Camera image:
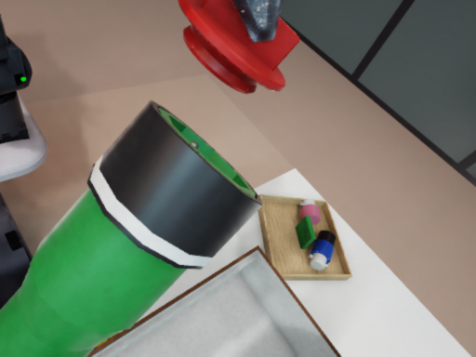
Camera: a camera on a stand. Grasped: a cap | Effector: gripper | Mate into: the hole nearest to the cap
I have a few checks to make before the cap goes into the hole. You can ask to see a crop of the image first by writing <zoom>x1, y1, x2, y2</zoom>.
<zoom>40, 0, 320, 280</zoom>
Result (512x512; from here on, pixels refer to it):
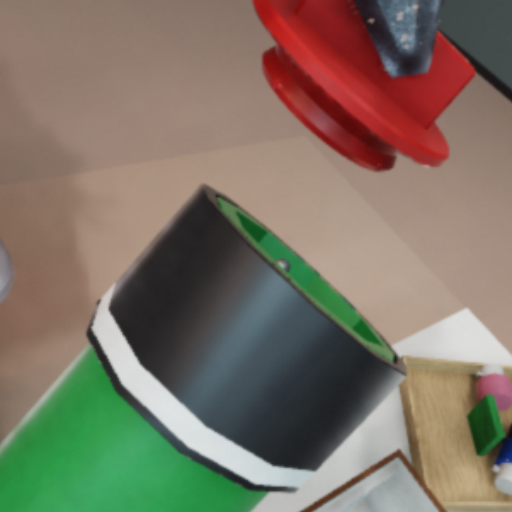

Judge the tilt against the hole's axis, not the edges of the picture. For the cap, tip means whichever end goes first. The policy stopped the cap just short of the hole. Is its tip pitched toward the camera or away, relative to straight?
Its tip is pitched away from the camera.

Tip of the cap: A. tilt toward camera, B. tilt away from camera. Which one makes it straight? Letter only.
A
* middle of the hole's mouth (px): [311, 280]
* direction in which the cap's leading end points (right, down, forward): [-0.64, 0.61, 0.47]
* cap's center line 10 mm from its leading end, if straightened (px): [355, 85]
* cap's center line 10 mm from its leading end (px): [353, 83]

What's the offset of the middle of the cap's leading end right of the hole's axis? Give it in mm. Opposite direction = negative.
-22.7

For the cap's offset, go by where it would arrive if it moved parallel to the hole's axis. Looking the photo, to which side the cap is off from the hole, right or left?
Left

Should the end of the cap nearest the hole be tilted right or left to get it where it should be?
left

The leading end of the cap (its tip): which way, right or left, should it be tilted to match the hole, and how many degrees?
Left, 2°
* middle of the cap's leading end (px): [328, 116]
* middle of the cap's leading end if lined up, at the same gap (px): [407, 176]
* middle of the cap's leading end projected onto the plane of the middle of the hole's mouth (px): [245, 209]
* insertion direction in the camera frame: [-0.68, 0.73, 0.09]

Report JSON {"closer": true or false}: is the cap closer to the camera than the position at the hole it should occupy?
{"closer": false}

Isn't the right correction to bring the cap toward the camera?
Yes
